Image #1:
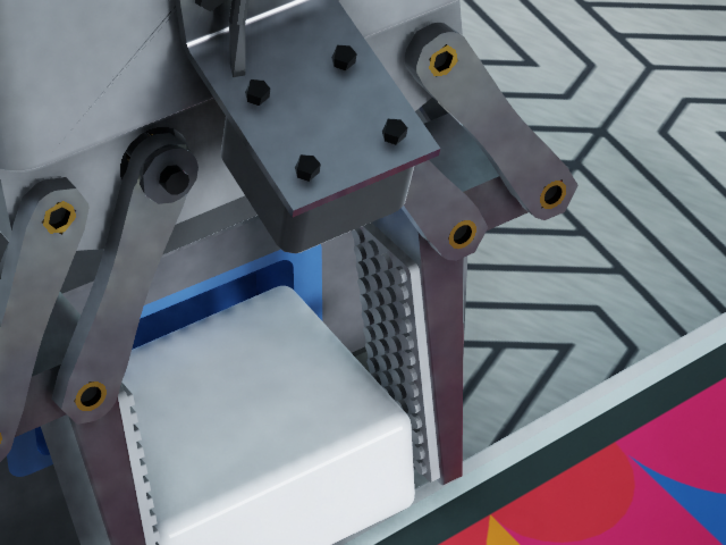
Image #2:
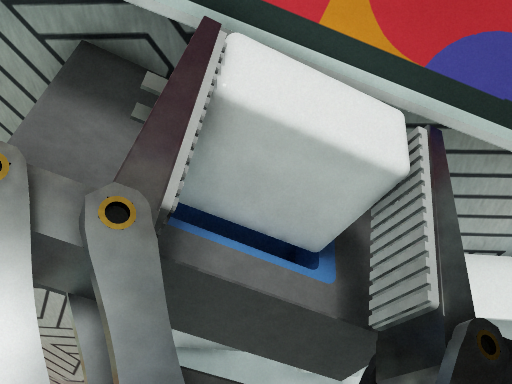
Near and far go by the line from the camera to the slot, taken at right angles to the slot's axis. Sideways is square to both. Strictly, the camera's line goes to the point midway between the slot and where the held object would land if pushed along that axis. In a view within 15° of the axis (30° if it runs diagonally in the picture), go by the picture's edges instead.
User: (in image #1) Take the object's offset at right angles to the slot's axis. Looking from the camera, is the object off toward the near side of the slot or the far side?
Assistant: Far side
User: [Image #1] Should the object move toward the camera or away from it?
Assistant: toward
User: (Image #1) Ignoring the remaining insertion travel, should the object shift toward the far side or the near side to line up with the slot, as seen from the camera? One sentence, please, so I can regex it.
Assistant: It should shift toward the near side.
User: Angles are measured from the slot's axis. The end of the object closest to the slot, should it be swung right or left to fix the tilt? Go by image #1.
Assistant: It should be swung right.
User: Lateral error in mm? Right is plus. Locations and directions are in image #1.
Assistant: -1 mm
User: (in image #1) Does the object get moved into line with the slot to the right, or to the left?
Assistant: right
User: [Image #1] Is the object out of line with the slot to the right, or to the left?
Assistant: left
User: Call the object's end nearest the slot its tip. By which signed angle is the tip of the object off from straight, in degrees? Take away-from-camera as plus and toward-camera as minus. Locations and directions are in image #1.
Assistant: +5°
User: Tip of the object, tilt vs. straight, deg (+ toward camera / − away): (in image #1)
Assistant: -5°
